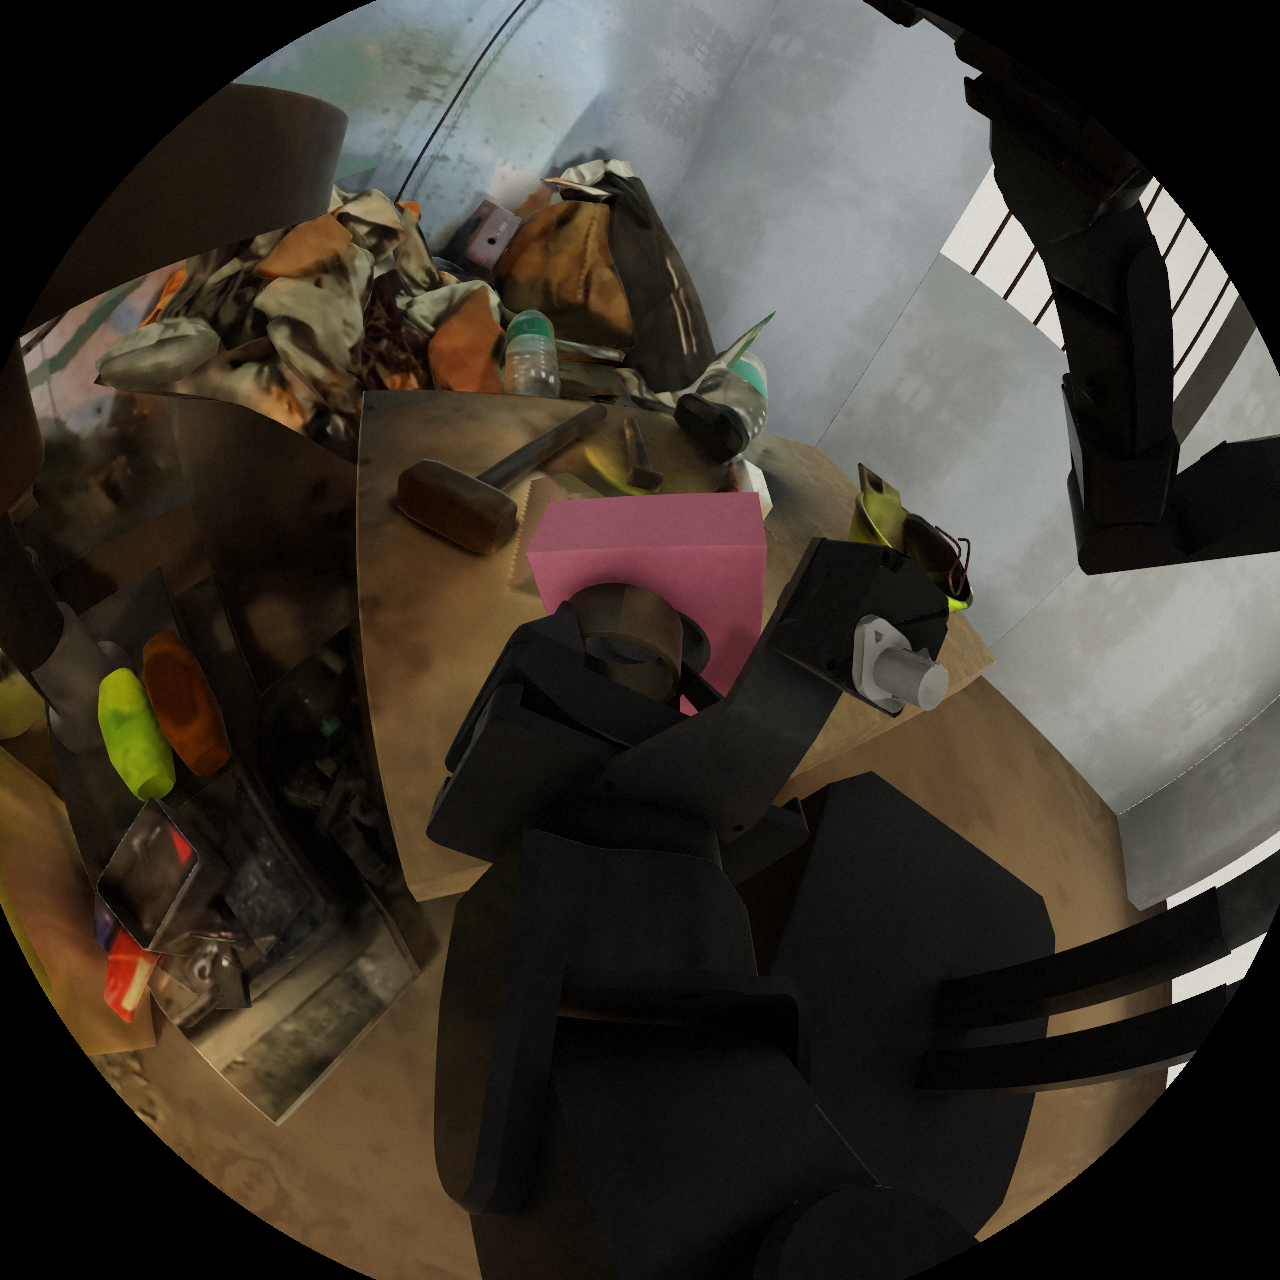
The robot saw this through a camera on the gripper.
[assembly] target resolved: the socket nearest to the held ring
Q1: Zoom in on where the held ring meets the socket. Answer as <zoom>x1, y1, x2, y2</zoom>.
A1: <zoom>510, 450, 800, 740</zoom>
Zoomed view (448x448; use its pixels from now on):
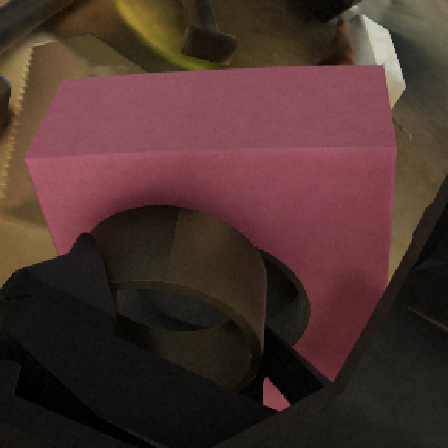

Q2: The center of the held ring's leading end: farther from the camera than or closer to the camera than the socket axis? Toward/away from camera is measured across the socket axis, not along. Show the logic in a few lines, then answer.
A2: Leading end at (171, 276), socket at (209, 309)
Gap along the axis ≈ 2.7 mm
Pushed straight in, it lands at (172, 269)
Its miss has a component of 33.9 px closer to the camera
Scale that way ≈ 2.2 px/mm
Offset = 33.9 / 2.2 = 15.4 mm
Final answer: closer
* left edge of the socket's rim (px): (117, 294)
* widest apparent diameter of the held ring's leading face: 189 px
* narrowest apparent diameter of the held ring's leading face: 129 px
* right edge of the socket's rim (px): (300, 324)
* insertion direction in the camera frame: [0.11, -0.74, 0.67]
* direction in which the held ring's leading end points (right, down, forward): [0.10, -0.74, 0.66]
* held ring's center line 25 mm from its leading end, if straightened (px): (158, 342)
